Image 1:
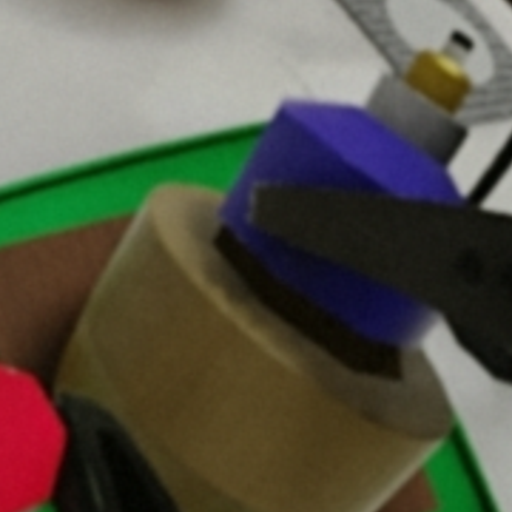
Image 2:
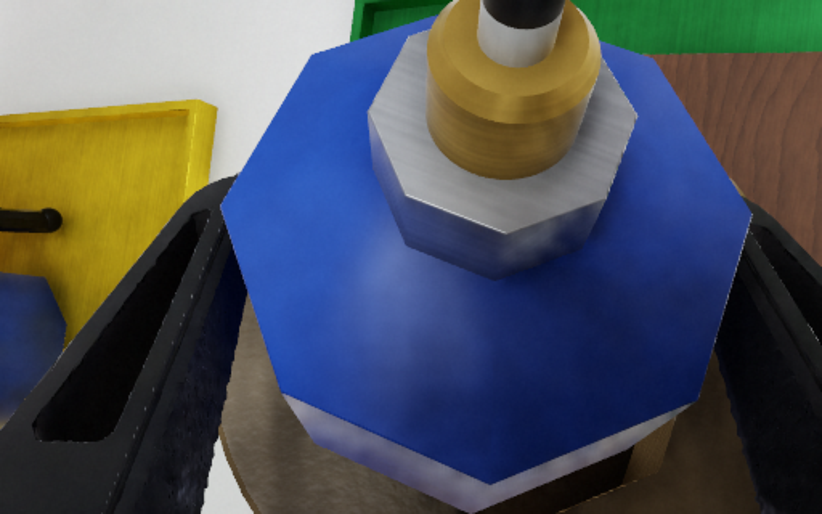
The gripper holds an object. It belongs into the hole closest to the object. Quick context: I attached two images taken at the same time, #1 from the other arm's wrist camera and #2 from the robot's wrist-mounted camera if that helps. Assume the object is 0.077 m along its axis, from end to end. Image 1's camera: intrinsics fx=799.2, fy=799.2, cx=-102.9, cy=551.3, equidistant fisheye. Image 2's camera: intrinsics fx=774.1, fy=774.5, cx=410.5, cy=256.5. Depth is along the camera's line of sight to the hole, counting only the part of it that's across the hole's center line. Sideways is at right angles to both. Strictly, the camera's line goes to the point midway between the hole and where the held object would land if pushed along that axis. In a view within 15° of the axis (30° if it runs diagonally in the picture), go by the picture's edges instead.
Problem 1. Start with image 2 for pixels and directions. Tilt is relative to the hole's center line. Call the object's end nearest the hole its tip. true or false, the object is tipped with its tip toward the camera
true
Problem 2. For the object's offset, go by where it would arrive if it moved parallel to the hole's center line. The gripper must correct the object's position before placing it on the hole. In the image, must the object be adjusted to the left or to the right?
To the right
